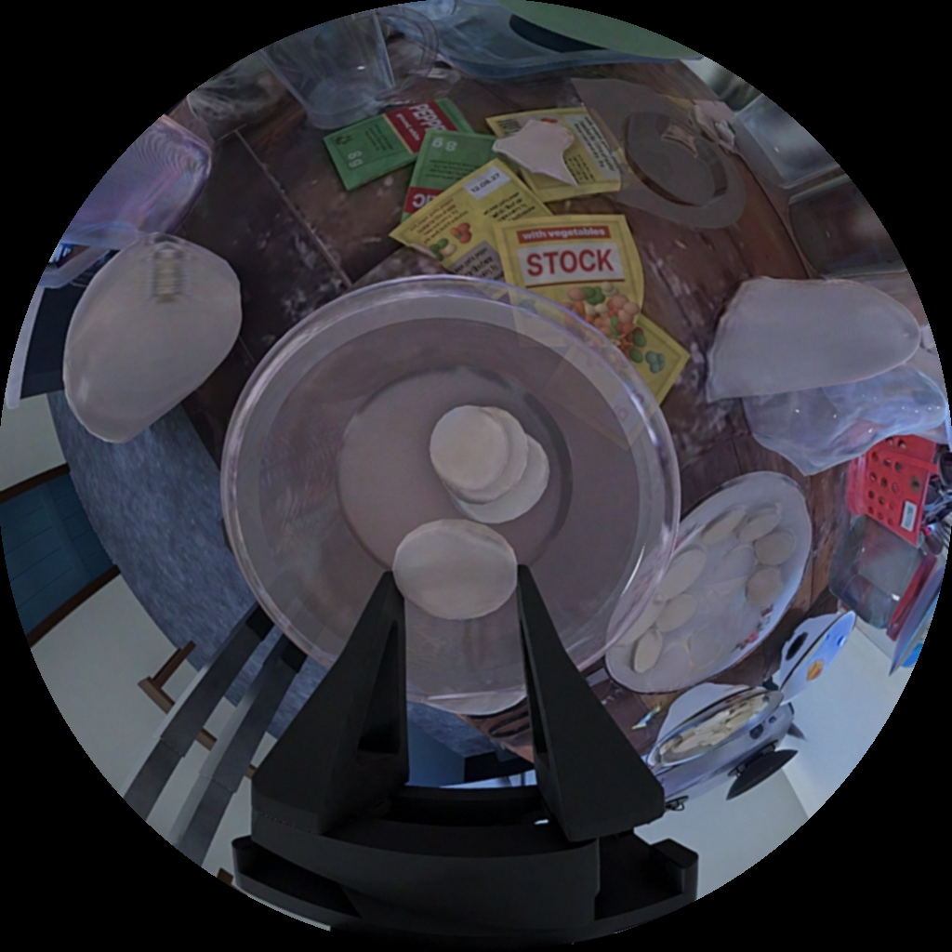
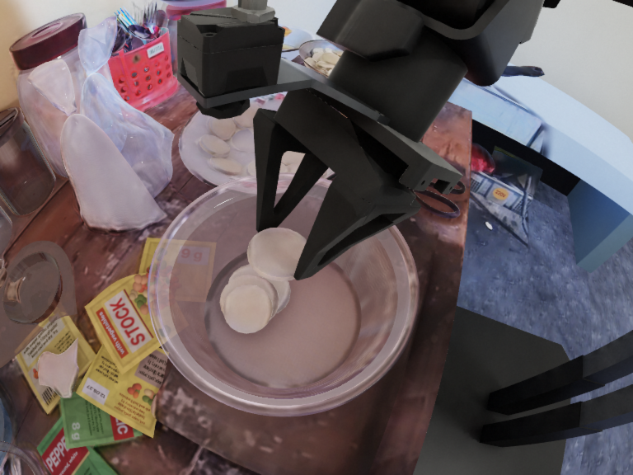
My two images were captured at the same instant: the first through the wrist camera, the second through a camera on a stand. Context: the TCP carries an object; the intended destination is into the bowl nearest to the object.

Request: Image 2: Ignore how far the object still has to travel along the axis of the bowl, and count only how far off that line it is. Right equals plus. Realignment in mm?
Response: 3.0 mm

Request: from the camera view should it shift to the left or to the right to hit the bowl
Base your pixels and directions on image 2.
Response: to the right

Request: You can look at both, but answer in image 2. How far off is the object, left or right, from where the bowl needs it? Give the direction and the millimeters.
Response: 3.0 mm left

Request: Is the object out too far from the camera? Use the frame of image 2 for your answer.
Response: Yes

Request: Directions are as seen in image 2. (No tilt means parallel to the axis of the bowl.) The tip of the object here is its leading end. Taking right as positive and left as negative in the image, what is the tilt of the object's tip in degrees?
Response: -8°

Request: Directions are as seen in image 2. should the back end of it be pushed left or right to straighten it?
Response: left

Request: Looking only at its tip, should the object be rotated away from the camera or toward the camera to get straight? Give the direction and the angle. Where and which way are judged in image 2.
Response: Away from the camera, 6°

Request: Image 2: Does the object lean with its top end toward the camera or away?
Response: away

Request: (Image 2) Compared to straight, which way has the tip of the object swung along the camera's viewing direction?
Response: Toward the camera
